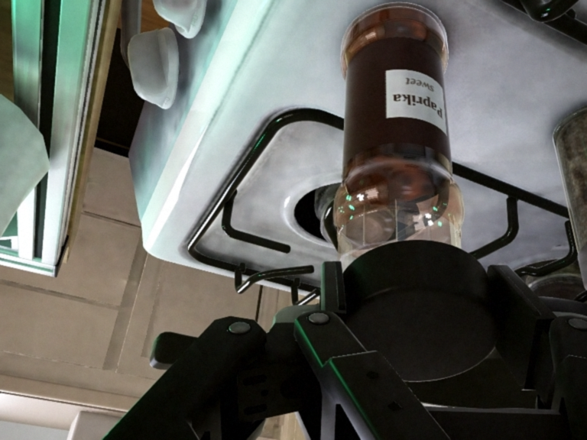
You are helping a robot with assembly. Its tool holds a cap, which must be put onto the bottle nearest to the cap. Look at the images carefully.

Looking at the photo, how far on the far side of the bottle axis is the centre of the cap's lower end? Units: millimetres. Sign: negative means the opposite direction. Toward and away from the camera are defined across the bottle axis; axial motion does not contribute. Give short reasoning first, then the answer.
Leading end at (411, 293), bottle at (398, 268)
Gap along the axis ≈ 11.3 mm
Pushed straight on, it lands at (410, 262)
Its miss has a component of 5.8 px nearer to the camera
Scale that way ≈ 1.22 px/mm
Offset = 5.8 / 1.22 = 4.8 mm
Final answer: -4.8
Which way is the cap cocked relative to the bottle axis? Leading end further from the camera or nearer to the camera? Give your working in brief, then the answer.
If it were straight, the cap would be seen about 68° from end-on
It's seen about 49° from end-on
Its rear end leans 68 - 49 = 19° nearer to the camera, so its leading end points further from the camera
Final answer: Further
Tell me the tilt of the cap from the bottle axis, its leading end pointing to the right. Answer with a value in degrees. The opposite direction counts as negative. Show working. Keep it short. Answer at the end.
Leading end at (411, 293)
10 mm back along its center line: (414, 316)
If it were straight, that would be at (412, 321)
The difference has a component of 1.9 px to the right
At about 3.17 px/mm, that's 1.9 / 3.17 = 0.6 mm
Its rear end leans asin(0.6 / 10) = 3° that way, so its leading end points to the left
Final answer: -3
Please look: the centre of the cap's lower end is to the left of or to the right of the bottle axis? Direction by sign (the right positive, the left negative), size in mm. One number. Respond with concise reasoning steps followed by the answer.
Leading end at (411, 293), bottle at (398, 268)
Gap along the axis ≈ 11.3 mm
Pushed straight on, it lands at (410, 262)
Its miss has a component of 12.0 px to the right
Scale that way ≈ 2.91 px/mm
Offset = 12.0 / 2.91 = 4.1 mm
Final answer: +4.1
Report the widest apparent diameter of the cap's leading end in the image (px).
153 px
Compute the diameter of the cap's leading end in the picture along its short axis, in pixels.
98 px
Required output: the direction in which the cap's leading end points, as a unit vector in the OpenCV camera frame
[0.08, -0.66, 0.75]
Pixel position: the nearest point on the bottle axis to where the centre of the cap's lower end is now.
(399, 298)
